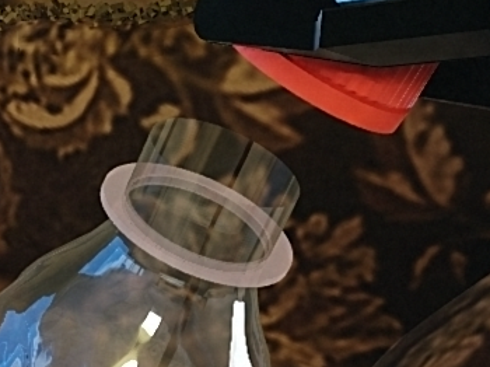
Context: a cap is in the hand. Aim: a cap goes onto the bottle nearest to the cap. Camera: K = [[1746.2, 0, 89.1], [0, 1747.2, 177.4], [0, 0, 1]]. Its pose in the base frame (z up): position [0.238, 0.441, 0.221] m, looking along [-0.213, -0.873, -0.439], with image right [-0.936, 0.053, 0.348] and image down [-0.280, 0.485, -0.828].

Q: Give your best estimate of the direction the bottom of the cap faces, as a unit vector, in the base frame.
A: [0.16, 0.09, -0.98]
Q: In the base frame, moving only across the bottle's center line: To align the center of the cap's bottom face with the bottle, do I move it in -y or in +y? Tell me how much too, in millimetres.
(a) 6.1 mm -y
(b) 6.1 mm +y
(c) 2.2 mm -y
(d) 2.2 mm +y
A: a
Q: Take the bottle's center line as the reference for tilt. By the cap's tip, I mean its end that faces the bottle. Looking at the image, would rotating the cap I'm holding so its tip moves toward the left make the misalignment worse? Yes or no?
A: Yes
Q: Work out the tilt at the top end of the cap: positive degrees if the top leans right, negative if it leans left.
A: +7°
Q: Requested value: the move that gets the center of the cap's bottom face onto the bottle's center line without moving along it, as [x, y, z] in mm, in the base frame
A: [4.1, -6.1, 0.0]
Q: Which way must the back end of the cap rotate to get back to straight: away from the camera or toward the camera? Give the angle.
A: Toward the camera, 8°
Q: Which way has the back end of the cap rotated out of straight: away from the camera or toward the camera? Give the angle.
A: Away from the camera, 8°
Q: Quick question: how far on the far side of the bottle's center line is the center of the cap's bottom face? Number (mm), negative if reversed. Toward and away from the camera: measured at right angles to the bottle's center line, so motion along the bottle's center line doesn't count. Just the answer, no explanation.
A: -4.5
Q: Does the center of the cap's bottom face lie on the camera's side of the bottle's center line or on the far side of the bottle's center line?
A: camera's side
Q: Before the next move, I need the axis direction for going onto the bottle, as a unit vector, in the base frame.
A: [0.00, 0.00, -1.00]
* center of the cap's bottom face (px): [307, 74]
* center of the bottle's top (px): [199, 217]
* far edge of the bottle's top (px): [218, 179]
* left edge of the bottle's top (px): [106, 174]
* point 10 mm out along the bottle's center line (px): [223, 165]
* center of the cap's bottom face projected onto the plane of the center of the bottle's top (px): [227, 244]
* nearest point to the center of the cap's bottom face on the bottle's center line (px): [276, 49]
